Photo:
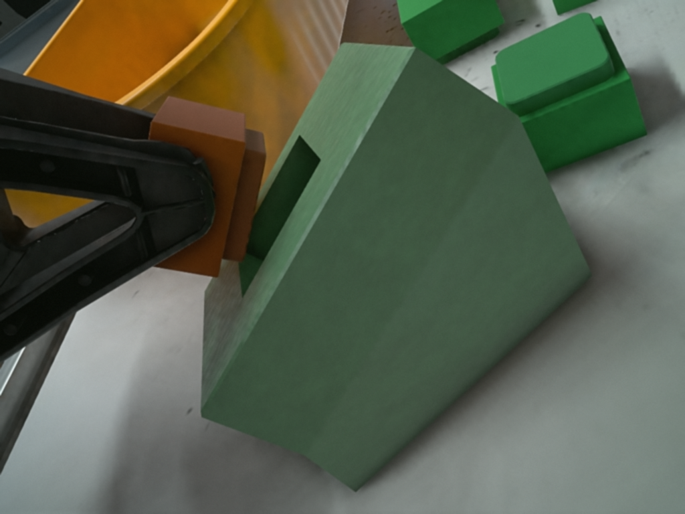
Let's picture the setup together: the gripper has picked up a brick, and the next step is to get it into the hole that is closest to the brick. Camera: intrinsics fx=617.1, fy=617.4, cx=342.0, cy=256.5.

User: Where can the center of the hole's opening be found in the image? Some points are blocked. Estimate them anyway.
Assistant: [273, 209]
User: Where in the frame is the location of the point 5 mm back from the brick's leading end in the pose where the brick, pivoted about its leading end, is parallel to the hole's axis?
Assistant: [234, 185]
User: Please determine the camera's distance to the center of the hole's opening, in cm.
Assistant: 14.5 cm
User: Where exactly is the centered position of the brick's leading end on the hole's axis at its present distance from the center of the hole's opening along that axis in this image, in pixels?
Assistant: [256, 201]
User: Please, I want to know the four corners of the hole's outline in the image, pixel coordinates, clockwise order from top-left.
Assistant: [299, 134], [321, 159], [242, 298], [236, 247]
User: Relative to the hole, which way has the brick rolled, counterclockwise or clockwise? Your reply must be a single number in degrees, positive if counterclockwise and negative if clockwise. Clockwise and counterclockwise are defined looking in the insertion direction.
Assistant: -4.7
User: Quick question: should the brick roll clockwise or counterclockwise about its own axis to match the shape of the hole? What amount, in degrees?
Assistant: counterclockwise, 4.7°
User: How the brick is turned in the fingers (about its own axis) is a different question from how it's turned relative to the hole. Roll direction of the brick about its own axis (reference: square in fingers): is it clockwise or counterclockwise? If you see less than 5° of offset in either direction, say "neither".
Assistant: neither
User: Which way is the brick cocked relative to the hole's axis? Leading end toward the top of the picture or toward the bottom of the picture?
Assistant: up
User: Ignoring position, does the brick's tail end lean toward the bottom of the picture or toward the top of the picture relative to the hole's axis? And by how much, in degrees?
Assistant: down, 15.8°
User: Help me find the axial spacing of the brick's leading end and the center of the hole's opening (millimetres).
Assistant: 4.4 mm
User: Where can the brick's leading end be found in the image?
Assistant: [253, 195]
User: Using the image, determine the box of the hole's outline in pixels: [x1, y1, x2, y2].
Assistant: [236, 134, 321, 298]
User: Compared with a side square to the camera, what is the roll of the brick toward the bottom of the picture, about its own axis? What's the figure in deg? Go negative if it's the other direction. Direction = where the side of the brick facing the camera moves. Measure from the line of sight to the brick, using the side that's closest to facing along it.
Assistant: 17.4
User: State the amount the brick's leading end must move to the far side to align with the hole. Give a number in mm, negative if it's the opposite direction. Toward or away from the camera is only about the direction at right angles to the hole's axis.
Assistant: -7.1
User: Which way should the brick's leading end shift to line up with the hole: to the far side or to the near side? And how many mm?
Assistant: near side, 7.1 mm
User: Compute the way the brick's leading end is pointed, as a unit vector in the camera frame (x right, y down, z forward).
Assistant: [0.96, 0.18, 0.23]
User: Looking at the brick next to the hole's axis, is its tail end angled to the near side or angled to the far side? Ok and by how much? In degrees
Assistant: far side, 5.0°
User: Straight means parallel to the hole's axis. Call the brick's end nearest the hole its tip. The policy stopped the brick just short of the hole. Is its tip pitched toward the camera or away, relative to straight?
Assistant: Its tip is pitched toward the camera.
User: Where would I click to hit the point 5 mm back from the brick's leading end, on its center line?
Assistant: [232, 191]
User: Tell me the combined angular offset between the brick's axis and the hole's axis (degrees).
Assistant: 16.6°
